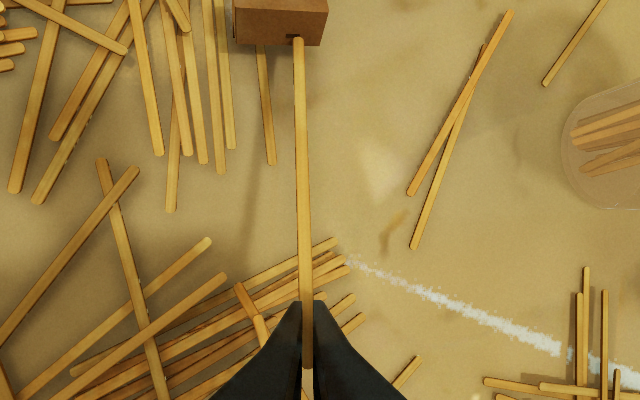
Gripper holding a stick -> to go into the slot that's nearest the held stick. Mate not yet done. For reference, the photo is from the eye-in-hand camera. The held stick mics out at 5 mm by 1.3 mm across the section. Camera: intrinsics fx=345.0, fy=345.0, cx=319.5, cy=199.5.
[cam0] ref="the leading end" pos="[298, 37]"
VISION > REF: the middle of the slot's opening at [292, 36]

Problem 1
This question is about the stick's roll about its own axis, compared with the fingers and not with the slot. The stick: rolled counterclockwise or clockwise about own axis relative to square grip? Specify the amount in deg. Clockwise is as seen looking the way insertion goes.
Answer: 10° clockwise

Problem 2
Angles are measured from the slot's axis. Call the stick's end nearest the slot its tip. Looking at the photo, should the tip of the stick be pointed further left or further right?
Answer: It should be pointed further left.

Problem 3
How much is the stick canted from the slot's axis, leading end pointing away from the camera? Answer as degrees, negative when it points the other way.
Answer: 1

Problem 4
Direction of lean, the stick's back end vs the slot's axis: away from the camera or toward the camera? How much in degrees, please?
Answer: 1° toward

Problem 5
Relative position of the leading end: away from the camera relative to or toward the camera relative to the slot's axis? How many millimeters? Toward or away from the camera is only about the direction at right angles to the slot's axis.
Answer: 1 mm away

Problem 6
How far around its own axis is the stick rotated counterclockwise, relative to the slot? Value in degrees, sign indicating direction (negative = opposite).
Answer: 0
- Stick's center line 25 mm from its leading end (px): [299, 85]
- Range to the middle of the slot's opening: 16.9 cm
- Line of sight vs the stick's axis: 46°
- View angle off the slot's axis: 46°
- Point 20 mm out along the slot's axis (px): [298, 73]
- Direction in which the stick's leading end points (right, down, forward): [-0.04, -0.95, 0.32]
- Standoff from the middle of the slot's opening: 1 mm
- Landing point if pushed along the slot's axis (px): [298, 36]
